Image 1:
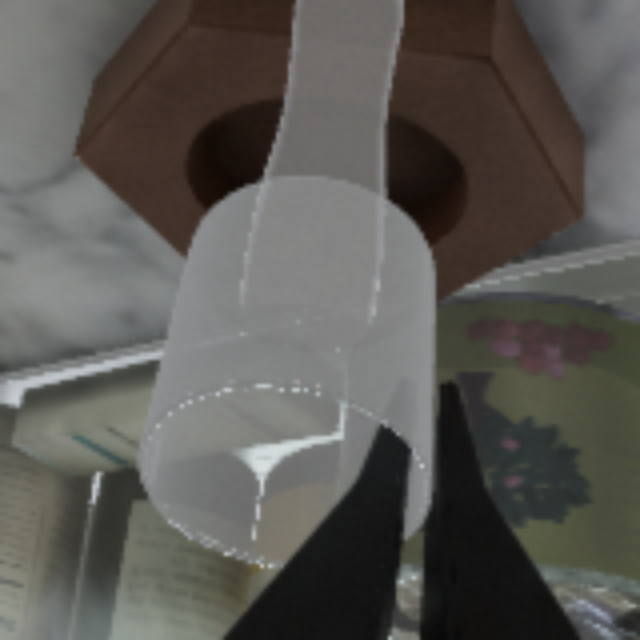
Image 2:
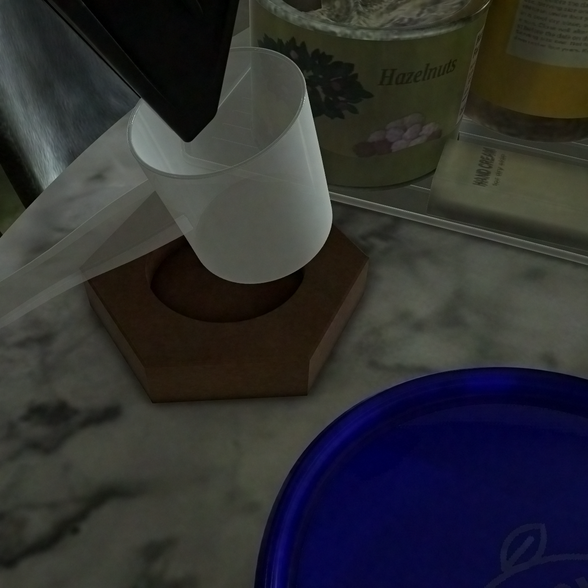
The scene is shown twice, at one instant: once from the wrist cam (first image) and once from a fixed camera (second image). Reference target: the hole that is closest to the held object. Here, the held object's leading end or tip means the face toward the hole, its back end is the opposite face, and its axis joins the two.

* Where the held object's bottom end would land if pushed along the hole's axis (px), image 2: (263, 247)
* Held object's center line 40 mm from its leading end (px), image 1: (287, 444)
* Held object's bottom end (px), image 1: (312, 266)
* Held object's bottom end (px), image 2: (263, 227)
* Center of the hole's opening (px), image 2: (226, 261)
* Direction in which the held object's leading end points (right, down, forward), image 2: [0.21, 0.54, 0.81]
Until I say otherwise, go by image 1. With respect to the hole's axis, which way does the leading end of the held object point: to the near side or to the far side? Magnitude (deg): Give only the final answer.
Far side, 16°
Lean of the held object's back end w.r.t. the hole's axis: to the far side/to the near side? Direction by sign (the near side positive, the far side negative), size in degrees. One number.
16
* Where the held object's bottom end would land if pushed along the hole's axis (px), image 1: (318, 225)
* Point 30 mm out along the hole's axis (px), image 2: (221, 185)
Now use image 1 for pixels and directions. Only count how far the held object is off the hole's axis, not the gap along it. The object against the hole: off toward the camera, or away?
away
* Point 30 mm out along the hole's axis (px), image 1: (303, 341)
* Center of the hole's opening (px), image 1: (326, 186)
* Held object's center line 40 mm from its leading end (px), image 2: (225, 131)
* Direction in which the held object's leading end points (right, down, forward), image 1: [0.03, -0.76, 0.64]
